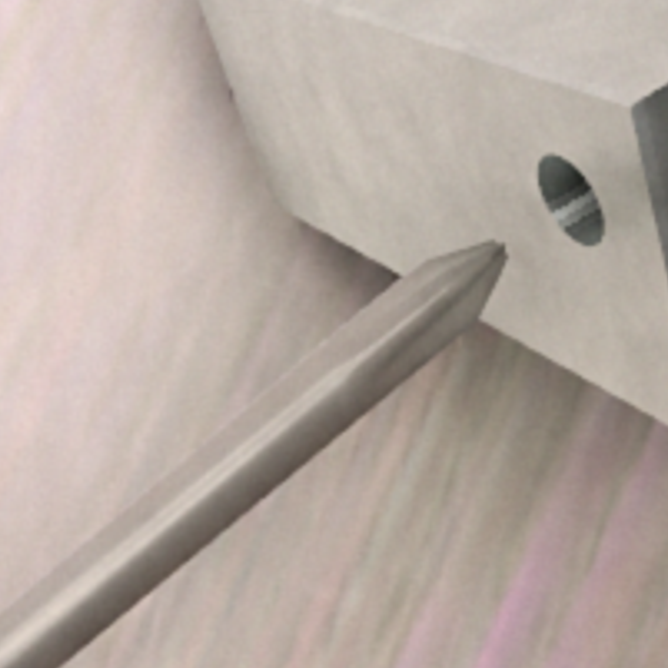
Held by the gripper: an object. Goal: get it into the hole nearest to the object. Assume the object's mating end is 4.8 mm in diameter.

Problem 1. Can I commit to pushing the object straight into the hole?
Not yet. Swing the object's back end 10° toward the top of the picture and 8° away from the viewer, pivoting on its leading end. Shift the object 5 mm toward the viewer. Then slide it straight in.
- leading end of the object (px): (502, 246)
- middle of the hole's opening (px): (570, 200)
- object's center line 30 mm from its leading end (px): (107, 576)
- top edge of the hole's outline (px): (544, 156)
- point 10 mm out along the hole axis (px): (403, 298)
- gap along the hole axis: 2 mm
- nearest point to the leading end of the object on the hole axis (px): (535, 221)
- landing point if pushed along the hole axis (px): (535, 227)
